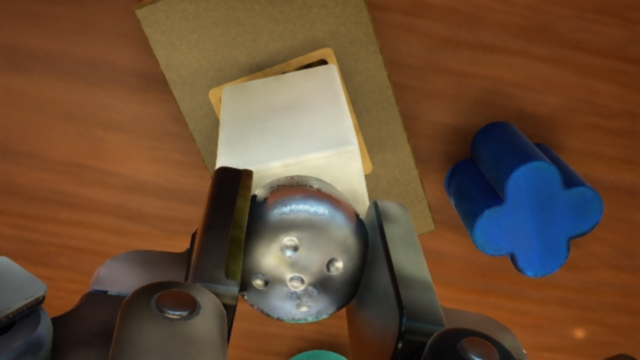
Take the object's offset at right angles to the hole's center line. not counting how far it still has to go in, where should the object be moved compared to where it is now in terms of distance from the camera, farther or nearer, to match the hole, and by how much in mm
farther, 3 mm

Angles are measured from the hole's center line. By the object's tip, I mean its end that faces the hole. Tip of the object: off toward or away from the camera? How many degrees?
Away, 2°

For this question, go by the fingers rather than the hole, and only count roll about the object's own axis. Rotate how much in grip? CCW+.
-25°

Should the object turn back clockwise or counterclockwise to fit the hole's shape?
counterclockwise

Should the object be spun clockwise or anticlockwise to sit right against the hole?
anticlockwise

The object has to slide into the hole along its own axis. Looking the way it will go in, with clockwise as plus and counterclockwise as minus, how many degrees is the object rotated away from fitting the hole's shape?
+8°
